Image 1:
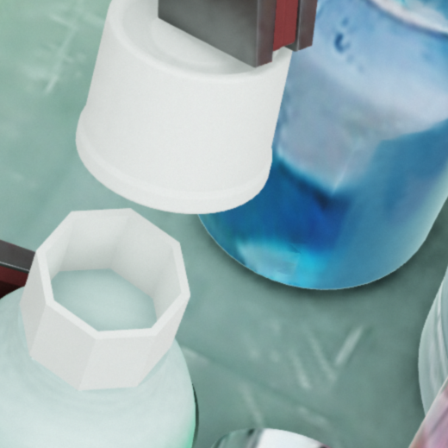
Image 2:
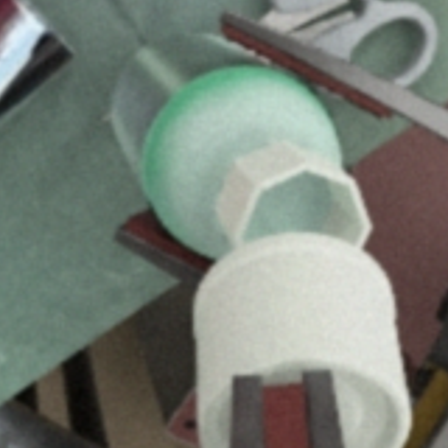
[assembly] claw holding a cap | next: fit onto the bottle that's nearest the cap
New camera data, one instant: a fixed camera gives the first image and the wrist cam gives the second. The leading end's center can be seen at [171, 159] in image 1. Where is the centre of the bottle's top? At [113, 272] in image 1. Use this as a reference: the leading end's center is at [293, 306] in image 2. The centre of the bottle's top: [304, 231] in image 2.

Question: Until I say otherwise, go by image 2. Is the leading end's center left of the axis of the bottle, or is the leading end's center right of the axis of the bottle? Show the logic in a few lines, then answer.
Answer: Leading end at [293, 306], bottle at [304, 231]
Gap along the axis ≈ 22.5 mm
Pushed straight on, it lands at [256, 256]
Its miss has a component of 47.5 px left
Scale that way ≈ 5.39 px/mm
Offset = 47.5 / 5.39 = 8.8 mm
Answer: left
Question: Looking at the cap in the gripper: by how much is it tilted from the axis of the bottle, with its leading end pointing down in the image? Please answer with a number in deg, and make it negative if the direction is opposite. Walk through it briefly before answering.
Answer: Leading end at [293, 306]
10 mm back along its center line: [297, 351]
If it were straight, that would be at [312, 334]
The difference has a component of 18.3 px down in the image
At about 6.07 px/mm, that's 18.3 / 6.07 = 3.0 mm
Its back end leans asin(3.0 / 10) = 17° that way, so its leading end points up in the image
Answer: -17
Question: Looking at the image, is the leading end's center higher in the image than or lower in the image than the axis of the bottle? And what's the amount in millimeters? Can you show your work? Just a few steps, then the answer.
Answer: Leading end at [293, 306], bottle at [304, 231]
Gap along the axis ≈ 22.5 mm
Pushed straight on, it lands at [256, 256]
Its miss has a component of 20.9 px down in the image
Scale that way ≈ 5.24 px/mm
Offset = 20.9 / 5.24 = 4.0 mm
Answer: lower, 4.0 mm
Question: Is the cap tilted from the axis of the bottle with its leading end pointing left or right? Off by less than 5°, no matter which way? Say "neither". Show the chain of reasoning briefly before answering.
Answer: Leading end at [293, 306]
10 mm back along its center line: [297, 351]
If it were straight, that would be at [312, 334]
The difference has a component of 13.1 px left
At about 6.51 px/mm, that's 13.1 / 6.51 = 2.0 mm
Its back end leans asin(2.0 / 10) = 12° that way, so its leading end points right
Answer: right
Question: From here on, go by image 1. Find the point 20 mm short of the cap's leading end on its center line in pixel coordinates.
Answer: [194, 56]
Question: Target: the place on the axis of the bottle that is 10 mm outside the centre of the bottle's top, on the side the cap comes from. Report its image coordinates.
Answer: [124, 241]
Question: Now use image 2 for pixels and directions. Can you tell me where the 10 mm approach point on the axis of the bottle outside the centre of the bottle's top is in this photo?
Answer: [322, 251]
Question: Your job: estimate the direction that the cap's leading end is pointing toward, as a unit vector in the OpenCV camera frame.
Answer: [-0.02, -0.69, 0.73]
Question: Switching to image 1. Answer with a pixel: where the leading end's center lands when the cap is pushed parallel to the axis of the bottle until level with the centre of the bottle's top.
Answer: [145, 233]
